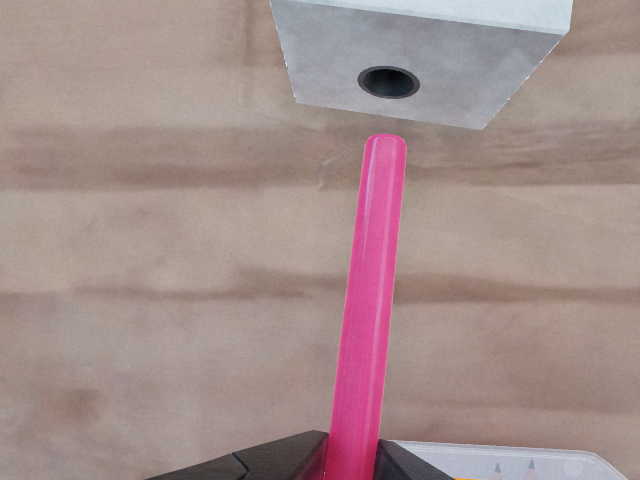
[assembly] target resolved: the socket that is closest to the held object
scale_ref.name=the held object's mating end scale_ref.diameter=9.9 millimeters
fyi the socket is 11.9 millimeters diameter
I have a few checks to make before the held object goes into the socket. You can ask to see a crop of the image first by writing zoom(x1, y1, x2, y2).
zoom(220, 0, 550, 330)
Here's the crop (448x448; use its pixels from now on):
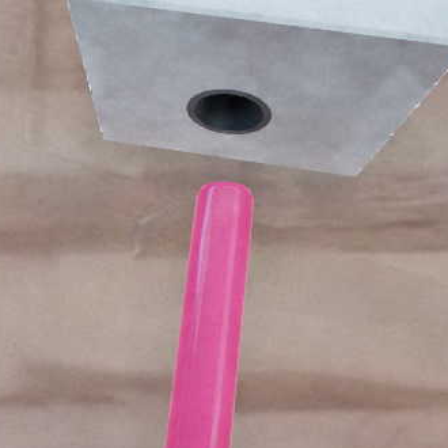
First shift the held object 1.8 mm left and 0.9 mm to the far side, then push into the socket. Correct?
No. Tilt the held object's back end 3° left, pivoting on its leading end. Then make that move, and guide it straight in.
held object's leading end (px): [225, 190]
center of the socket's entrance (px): [228, 113]
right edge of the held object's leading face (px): [254, 193]
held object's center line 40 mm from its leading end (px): [199, 431]
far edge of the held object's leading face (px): [223, 200]
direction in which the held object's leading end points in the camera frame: [0.12, -0.99, 0.10]
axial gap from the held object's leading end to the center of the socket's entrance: 14.1 mm
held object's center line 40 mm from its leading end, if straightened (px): [184, 429]
